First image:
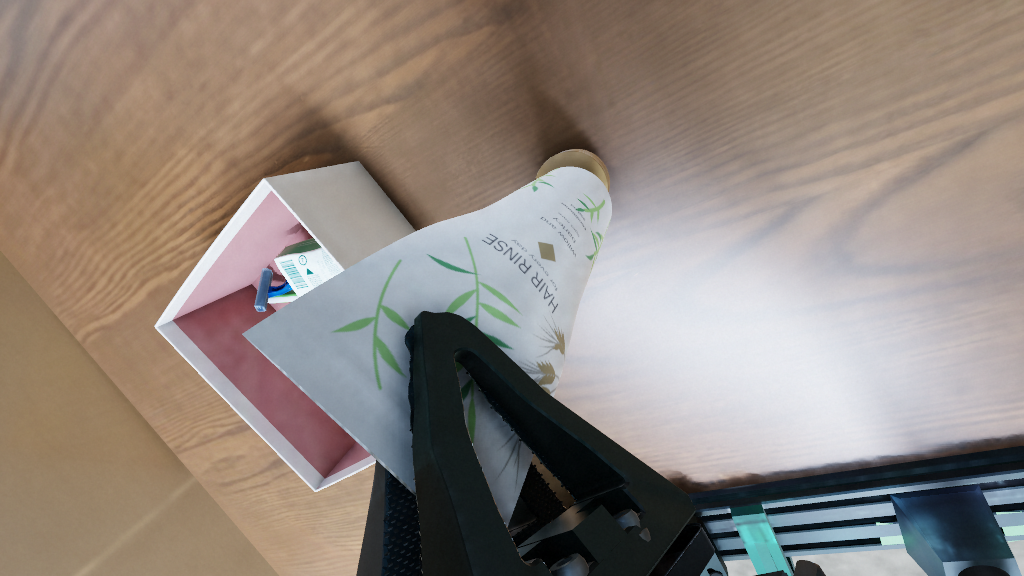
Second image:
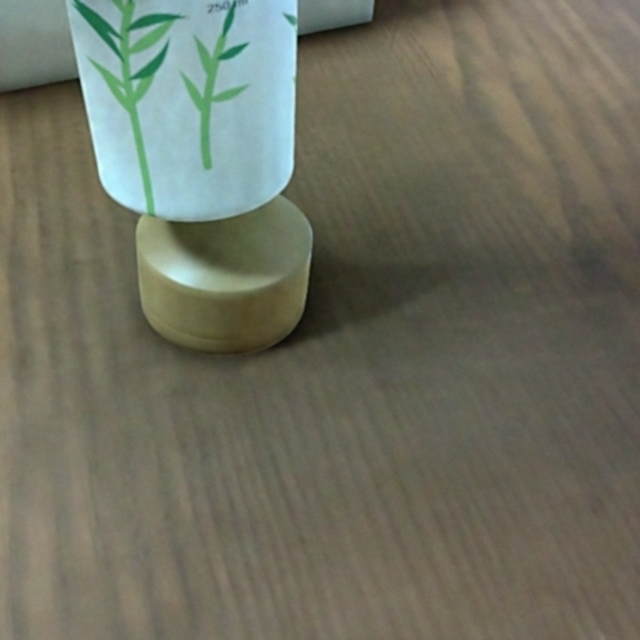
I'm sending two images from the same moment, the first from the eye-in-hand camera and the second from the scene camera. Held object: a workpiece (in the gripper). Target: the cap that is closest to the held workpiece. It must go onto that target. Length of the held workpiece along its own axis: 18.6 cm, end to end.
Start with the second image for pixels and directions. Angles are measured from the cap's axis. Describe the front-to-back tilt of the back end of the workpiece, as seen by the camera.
Leaning away from the camera
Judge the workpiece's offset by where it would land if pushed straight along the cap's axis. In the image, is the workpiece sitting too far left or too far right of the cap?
Left
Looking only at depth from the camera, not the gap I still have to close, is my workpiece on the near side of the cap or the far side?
It's on the near side.
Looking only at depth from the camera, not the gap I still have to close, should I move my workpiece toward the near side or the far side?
Toward the far side.
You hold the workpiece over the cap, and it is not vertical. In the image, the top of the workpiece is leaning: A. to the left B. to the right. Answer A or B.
A
